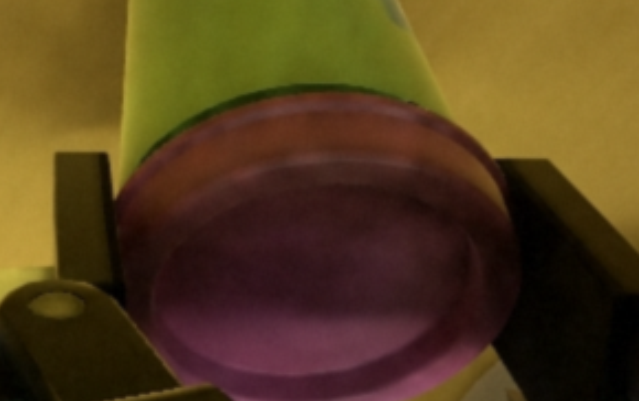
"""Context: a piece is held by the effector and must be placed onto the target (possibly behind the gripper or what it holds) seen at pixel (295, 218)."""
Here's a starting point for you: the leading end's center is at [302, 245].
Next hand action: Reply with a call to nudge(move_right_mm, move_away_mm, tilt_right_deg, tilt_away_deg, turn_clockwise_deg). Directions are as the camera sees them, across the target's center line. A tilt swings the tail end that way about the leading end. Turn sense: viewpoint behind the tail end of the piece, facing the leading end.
nudge(-0.1, 1.8, -1, 1, 0)
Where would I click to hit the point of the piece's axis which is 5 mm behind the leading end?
[308, 276]
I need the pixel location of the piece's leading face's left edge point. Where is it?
[105, 280]
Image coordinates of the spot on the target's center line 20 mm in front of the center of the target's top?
[320, 344]
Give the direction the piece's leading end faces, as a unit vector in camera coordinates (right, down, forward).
[0.02, -0.65, 0.76]
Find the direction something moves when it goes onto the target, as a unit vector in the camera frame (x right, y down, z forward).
[0.03, -0.67, 0.74]
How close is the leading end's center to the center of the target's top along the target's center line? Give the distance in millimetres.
6.3 mm
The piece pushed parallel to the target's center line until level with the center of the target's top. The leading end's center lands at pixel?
[294, 208]
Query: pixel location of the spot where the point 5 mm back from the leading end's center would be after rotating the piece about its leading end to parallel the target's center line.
[308, 276]
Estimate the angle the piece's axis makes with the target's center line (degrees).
1 deg
